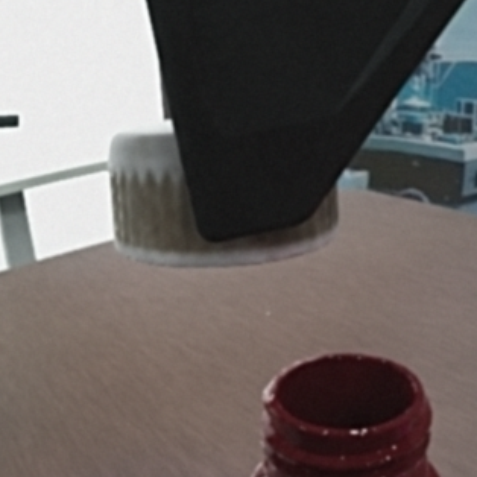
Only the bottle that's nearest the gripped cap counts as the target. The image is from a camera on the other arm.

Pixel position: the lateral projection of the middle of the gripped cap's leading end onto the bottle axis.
[344, 226]
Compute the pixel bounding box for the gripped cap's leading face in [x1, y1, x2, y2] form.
[115, 209, 337, 268]
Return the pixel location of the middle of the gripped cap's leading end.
[226, 233]
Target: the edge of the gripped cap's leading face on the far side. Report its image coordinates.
[233, 209]
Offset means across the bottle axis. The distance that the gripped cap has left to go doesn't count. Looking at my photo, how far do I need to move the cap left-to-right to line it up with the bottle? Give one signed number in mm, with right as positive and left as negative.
+16.1 mm
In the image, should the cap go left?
No
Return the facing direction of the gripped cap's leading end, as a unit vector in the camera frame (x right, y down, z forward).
[0.02, 0.90, 0.43]
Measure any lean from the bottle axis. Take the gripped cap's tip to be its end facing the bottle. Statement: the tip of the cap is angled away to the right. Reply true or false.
false
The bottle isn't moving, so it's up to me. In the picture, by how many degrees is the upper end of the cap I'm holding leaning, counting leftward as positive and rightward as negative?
-2°
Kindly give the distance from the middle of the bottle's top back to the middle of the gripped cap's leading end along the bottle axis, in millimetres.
25.4
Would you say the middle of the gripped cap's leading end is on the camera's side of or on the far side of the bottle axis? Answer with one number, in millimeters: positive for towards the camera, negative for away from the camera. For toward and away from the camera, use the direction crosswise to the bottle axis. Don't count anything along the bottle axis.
0.2
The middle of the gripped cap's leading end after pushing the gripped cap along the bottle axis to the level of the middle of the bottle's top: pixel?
[241, 394]
